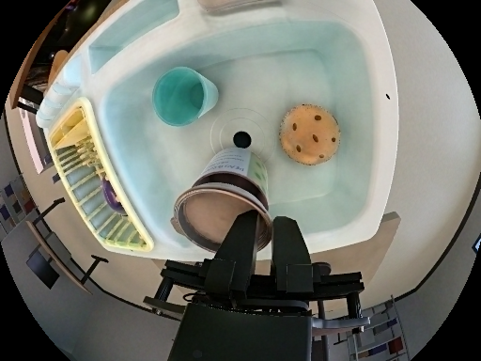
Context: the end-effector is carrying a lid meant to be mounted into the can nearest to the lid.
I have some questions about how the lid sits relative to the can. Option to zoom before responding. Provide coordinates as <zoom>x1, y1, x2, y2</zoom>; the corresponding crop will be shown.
<zoom>140, 110, 280, 250</zoom>
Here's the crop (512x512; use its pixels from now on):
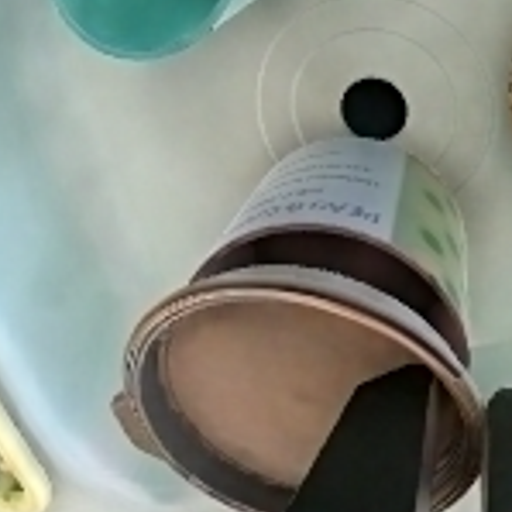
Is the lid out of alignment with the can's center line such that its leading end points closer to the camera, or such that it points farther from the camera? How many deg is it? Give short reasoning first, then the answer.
Leading end at (307, 397)
10 mm back along its center line: (294, 439)
If it were straight, that would be at (295, 435)
The difference has a component of 4.2 px farther from the camera
At about 4.01 px/mm, that's 4.2 / 4.01 = 1.0 mm
Its back end leans asin(1.0 / 10) = 6° that way, so its leading end points closer to the camera
=> 6° closer
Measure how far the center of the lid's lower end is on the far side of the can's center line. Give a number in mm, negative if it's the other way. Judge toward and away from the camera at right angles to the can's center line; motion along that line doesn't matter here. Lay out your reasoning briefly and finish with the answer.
Leading end at (307, 397), can at (318, 359)
Gap along the axis ≈ 18.6 mm
Pushed straight in, it lands at (325, 339)
Its miss has a component of 21.3 px closer to the camera
Scale that way ≈ 3.78 px/mm
Offset = 21.3 / 3.78 = 5.6 mm
=> -5.6
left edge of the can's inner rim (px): (185, 316)
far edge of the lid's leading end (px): (282, 482)
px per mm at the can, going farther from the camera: 3.7
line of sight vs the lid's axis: 49°
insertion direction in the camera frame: [0.12, -0.47, 0.88]
